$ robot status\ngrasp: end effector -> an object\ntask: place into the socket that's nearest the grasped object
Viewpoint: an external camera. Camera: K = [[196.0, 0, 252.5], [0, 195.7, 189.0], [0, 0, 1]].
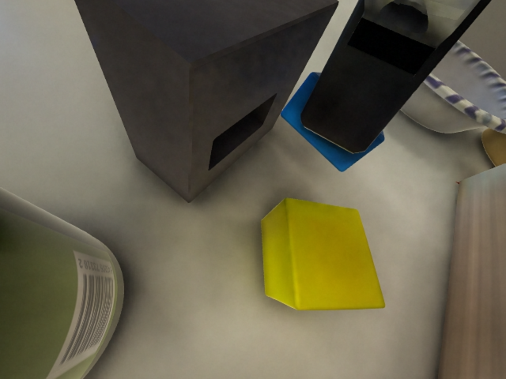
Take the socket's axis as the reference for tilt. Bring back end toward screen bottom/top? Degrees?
Toward screen top, 4°

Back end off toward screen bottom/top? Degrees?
Toward screen bottom, 4°

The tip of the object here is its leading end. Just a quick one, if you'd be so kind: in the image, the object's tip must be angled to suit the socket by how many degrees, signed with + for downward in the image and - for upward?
+4°

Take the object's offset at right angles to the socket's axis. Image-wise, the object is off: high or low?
High
